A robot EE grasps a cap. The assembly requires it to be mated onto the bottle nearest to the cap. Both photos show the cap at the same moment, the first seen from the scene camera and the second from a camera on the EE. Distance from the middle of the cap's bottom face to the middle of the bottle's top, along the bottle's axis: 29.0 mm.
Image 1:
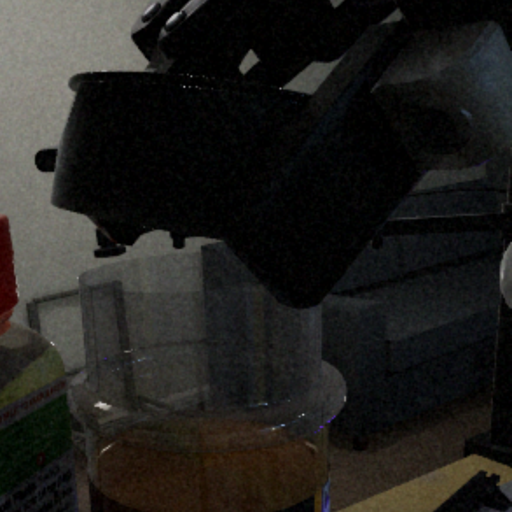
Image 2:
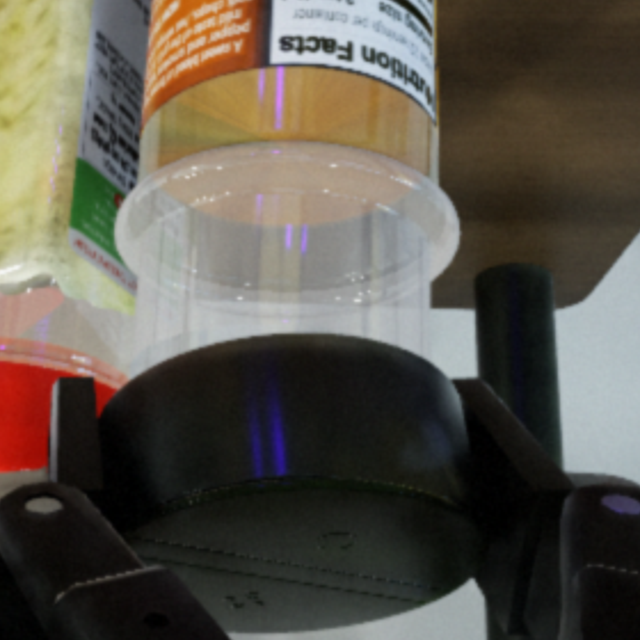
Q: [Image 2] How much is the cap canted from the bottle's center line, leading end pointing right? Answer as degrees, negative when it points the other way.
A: -6.9
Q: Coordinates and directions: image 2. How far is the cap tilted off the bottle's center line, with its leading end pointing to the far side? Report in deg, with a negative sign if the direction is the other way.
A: 11.8
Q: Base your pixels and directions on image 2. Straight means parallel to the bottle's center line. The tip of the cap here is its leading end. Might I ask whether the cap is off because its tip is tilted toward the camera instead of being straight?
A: No
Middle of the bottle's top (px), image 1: (200, 371)
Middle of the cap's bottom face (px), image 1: (192, 225)
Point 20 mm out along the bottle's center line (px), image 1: (196, 272)
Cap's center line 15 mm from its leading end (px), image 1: (207, 144)
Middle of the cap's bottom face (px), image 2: (273, 433)
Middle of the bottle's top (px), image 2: (282, 260)
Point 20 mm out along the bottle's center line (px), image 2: (278, 377)
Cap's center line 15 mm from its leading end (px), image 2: (283, 523)
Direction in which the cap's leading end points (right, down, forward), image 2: [0.00, -0.85, 0.52]
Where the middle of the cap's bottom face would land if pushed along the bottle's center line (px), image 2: (279, 261)
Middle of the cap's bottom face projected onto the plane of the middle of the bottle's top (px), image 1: (198, 371)
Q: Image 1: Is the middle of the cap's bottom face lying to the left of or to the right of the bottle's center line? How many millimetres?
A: 0 mm
